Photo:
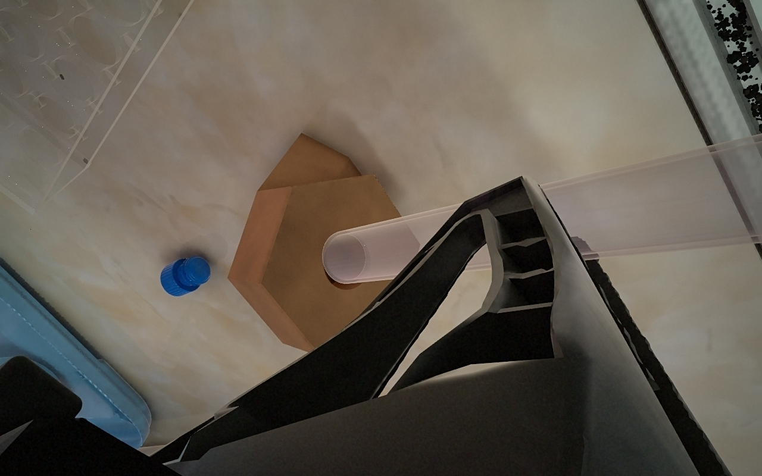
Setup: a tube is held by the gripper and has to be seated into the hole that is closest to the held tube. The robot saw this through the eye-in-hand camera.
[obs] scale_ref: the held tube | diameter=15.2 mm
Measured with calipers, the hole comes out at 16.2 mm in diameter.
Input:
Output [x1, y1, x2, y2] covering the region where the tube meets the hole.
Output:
[270, 160, 460, 350]
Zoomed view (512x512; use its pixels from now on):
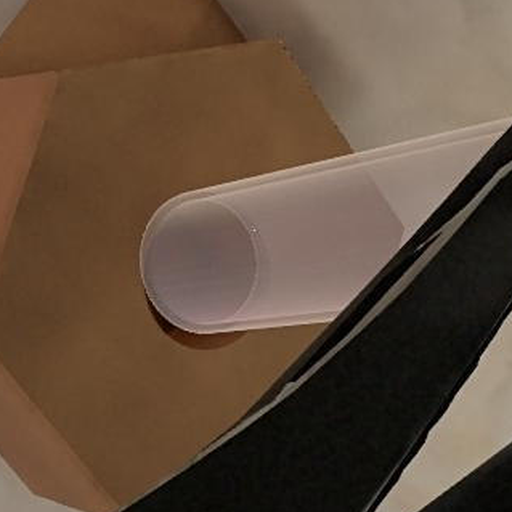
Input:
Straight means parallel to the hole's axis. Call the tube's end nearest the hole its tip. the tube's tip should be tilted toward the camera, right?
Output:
yes
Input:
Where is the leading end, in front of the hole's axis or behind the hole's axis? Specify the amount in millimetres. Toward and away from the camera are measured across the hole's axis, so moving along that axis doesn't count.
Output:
2.7 mm in front
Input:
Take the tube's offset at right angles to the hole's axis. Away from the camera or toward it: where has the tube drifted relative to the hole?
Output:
Toward it
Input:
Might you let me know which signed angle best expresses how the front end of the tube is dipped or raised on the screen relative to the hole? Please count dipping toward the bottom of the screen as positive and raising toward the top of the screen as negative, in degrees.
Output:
+6.5°
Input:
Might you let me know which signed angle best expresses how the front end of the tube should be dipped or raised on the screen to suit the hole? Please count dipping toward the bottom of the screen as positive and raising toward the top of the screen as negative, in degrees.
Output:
-6.5°
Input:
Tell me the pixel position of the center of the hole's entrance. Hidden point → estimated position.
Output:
(208, 275)
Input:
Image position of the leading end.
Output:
(202, 262)
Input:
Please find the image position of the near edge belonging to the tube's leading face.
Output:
(138, 257)
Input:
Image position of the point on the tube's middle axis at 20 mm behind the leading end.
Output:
(306, 244)
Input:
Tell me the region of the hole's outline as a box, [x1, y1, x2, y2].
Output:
[143, 201, 270, 350]
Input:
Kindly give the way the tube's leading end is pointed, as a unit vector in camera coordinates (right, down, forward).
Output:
[-0.55, 0.11, 0.83]
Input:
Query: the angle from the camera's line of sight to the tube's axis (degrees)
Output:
30.4
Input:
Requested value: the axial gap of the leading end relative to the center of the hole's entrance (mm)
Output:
2.9
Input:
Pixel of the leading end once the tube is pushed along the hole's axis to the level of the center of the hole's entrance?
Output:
(188, 261)
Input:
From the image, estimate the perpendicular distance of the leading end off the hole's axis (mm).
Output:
3.0
